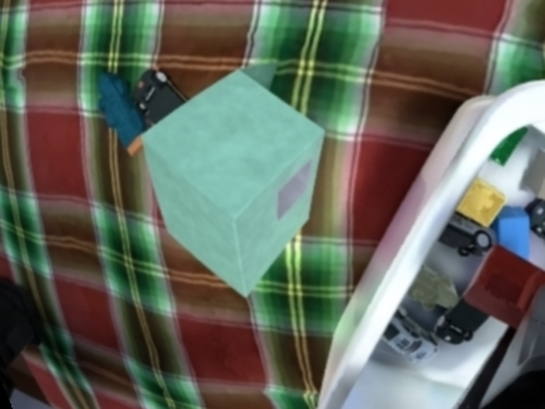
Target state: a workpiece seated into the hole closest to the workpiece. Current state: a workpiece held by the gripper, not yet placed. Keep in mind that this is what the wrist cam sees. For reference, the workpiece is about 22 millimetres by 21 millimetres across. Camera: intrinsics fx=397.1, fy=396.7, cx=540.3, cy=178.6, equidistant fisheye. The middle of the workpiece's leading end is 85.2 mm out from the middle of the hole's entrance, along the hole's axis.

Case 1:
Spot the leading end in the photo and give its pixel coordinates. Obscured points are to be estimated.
(477, 271)
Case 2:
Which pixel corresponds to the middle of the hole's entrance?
(293, 190)
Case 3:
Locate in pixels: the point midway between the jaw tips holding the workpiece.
(536, 302)
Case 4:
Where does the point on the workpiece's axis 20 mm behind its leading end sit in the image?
(518, 294)
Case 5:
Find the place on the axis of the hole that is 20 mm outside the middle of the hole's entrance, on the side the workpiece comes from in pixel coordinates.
(330, 216)
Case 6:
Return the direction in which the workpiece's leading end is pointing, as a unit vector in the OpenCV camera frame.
[-0.84, -0.53, -0.10]
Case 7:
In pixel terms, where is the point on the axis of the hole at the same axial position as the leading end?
(462, 296)
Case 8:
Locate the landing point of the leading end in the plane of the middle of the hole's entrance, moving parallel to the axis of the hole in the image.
(307, 164)
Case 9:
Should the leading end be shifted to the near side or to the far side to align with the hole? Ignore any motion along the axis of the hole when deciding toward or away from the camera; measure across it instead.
Far side
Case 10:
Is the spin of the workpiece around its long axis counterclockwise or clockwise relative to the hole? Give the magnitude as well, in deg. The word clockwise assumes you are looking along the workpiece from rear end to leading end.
Counterclockwise, 10°
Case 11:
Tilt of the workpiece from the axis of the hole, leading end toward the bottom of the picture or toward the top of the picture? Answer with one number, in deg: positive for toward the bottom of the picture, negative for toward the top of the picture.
-1
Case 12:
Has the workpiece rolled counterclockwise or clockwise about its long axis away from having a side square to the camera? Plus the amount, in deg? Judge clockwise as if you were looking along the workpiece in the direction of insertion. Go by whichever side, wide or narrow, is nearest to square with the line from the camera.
Clockwise, 27°
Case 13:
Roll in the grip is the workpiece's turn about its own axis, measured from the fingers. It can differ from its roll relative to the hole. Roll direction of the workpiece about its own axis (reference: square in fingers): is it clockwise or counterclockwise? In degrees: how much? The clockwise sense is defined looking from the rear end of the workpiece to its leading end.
Counterclockwise, 23°
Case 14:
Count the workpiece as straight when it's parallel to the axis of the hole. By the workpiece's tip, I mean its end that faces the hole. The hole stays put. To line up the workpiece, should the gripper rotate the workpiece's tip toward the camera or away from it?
Rotate the tip 5° toward the camera.
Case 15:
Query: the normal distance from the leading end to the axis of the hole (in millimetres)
12.9 mm
